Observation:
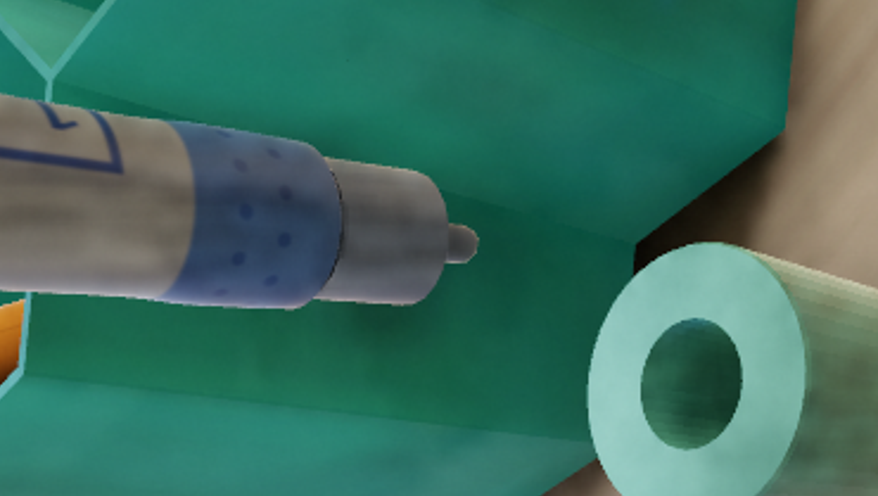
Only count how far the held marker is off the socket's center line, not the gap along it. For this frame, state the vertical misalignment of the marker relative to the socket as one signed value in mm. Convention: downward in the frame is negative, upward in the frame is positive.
+8.1 mm
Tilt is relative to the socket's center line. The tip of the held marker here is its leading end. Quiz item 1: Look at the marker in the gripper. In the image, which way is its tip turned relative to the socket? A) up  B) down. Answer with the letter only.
A
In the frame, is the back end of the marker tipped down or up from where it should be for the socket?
down
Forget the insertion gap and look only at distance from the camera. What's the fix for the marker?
Move it away from the camera.
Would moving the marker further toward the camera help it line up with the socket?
No
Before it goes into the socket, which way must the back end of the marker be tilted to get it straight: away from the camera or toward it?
The back end must be tilted 2.3° toward the camera.
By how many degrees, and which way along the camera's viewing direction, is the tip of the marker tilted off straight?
2.3° toward the camera
